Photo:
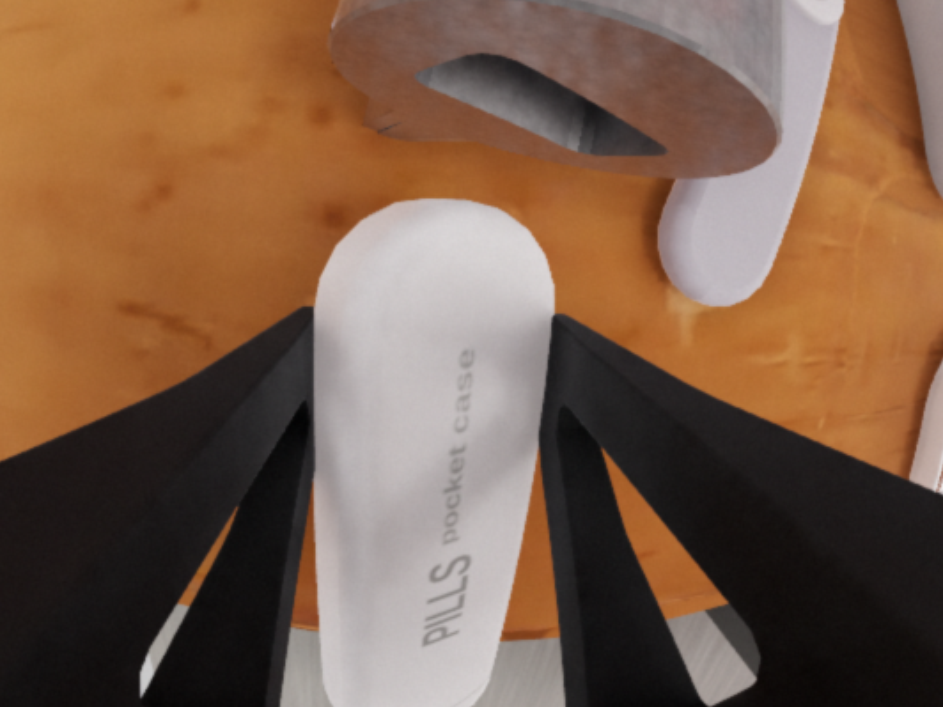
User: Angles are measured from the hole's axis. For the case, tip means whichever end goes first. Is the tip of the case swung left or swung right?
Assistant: It's swung left.
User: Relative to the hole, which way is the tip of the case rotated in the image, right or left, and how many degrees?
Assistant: Left, 10 degrees
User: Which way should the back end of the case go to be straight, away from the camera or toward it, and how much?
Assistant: Toward the camera, 5 degrees.
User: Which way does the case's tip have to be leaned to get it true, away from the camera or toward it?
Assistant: Away
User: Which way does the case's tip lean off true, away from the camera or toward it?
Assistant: Toward
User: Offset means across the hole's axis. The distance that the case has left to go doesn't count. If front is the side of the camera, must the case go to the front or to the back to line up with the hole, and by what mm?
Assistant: To the front, 2 mm.
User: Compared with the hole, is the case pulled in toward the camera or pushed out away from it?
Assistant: Pushed out
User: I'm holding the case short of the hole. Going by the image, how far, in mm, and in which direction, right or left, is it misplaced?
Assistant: 12 mm, left
